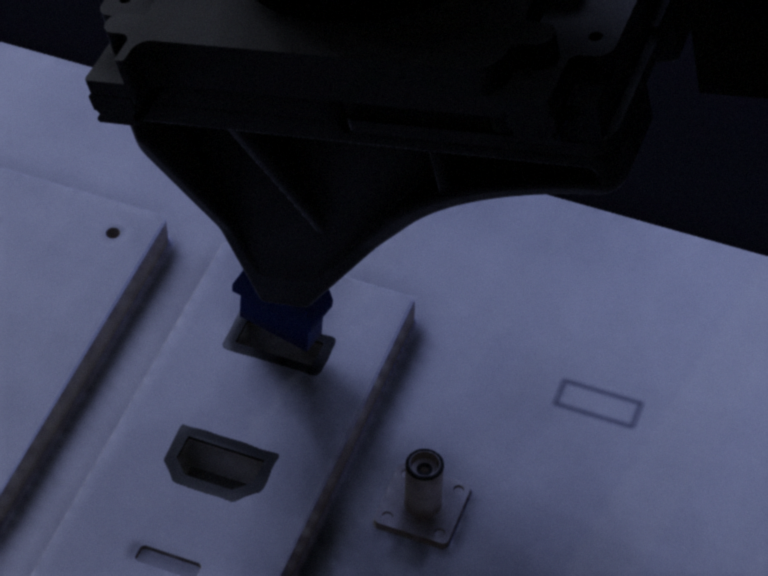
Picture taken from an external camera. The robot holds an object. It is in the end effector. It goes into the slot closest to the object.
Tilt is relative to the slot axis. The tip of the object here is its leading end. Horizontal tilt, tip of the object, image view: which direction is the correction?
Right
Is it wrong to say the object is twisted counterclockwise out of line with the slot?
Yes
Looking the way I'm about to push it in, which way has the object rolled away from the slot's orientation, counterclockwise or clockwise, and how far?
Clockwise, 10.1°.
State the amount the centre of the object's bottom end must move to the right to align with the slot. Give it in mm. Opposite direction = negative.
0
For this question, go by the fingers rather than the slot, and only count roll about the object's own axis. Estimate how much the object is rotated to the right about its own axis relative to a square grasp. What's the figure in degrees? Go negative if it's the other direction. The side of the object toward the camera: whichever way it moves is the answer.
-10.1
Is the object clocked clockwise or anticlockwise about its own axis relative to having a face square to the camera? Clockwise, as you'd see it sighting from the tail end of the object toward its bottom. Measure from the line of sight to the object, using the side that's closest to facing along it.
clockwise
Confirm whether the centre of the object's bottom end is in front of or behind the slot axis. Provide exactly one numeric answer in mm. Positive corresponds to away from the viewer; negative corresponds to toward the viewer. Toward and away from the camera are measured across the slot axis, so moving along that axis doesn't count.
-1
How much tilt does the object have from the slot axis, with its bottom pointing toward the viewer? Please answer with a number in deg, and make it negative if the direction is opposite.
-1.0
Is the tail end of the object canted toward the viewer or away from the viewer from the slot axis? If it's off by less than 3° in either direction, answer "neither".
neither
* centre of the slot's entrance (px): (279, 342)
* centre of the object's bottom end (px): (280, 324)
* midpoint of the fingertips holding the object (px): (298, 282)
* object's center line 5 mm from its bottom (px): (281, 311)
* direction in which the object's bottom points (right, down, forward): [-0.08, 0.64, 0.77]
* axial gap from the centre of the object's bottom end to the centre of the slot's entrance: 7 mm
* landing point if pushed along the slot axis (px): (281, 344)
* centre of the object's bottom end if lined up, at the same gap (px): (278, 323)
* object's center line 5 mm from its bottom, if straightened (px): (280, 310)
